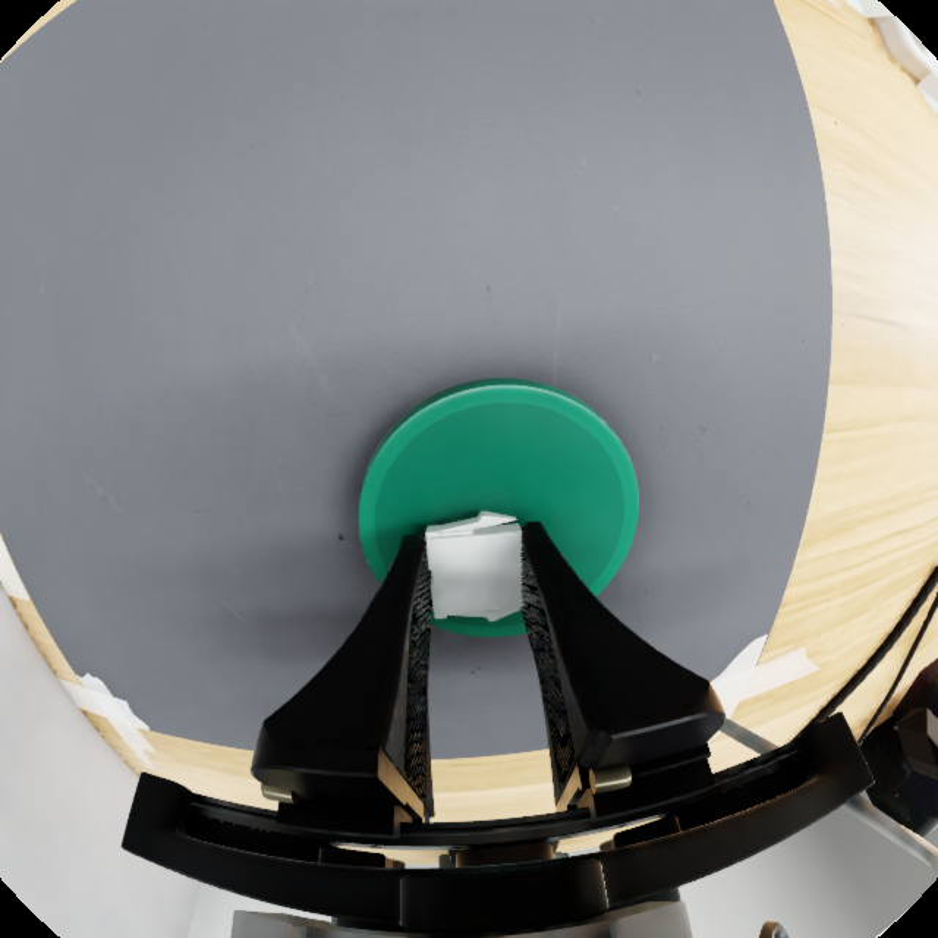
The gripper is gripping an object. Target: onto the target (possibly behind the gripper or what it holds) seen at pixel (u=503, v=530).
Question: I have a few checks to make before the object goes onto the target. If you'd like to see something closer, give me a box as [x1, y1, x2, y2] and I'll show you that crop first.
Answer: [190, 280, 710, 800]
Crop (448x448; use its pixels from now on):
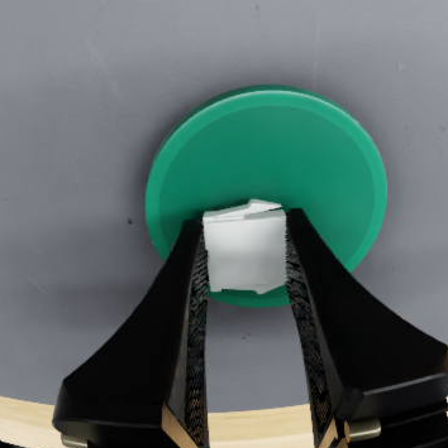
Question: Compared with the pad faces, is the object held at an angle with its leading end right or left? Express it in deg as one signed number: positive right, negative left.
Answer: 0
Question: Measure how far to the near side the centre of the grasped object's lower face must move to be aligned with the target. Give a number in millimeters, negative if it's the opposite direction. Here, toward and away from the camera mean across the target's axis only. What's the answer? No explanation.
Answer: 5.9
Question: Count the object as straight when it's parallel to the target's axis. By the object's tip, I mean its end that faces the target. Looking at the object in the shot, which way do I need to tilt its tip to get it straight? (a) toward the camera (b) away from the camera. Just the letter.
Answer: a
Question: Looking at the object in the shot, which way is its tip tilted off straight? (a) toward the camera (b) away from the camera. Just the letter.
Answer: b
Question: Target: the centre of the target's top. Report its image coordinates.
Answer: (269, 215)
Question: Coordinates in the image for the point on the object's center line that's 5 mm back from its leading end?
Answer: (247, 249)
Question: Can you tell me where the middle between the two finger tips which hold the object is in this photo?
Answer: (245, 234)
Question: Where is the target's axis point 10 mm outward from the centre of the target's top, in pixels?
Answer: (273, 230)
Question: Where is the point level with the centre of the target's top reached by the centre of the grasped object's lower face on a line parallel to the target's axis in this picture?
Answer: (245, 234)
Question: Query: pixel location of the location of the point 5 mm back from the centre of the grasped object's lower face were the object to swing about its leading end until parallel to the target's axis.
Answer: (247, 252)
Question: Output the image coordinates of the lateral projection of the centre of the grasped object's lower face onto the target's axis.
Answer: (272, 224)
